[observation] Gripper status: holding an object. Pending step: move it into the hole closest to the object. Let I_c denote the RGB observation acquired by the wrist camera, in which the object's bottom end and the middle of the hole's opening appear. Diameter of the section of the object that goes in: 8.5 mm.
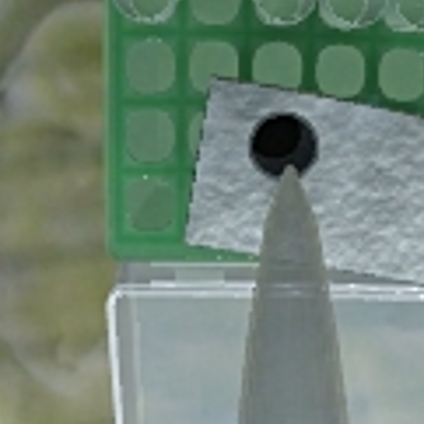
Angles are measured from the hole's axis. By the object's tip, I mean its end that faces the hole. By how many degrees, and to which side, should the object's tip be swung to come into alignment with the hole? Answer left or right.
3 degrees, left
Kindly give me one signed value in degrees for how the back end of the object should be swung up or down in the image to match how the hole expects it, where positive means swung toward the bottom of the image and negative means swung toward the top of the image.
-8°
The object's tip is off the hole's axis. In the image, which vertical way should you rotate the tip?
Down
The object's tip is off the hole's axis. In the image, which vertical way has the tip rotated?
Up
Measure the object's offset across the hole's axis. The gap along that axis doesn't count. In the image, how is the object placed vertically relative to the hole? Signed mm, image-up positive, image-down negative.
-4 mm
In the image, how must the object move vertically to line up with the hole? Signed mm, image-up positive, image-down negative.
+4 mm
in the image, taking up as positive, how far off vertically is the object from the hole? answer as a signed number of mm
-4 mm
